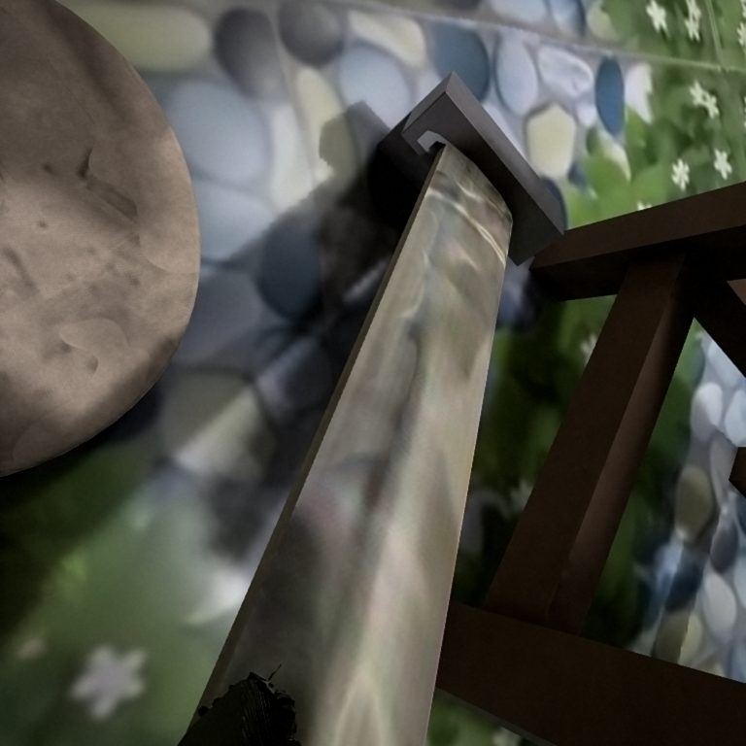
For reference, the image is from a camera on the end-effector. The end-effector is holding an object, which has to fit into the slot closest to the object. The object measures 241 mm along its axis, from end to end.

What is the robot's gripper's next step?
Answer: Swing the object's tail end 3.2° right and 3.1° toward the camera, pivoting on its leading end. Move the object 4.2 mm left and 0.6 mm toward the camera. Then slide it straight in.
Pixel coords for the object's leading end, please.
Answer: (479, 185)
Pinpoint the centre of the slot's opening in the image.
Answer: (470, 182)
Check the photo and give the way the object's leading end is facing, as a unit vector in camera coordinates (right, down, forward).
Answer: [0.25, -0.66, 0.71]
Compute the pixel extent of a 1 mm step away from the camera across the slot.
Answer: 2.2
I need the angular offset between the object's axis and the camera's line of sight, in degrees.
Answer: 24.4°
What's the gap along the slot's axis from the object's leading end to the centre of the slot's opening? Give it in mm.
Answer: 0.6 mm
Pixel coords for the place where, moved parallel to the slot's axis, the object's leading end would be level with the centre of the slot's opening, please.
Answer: (480, 184)
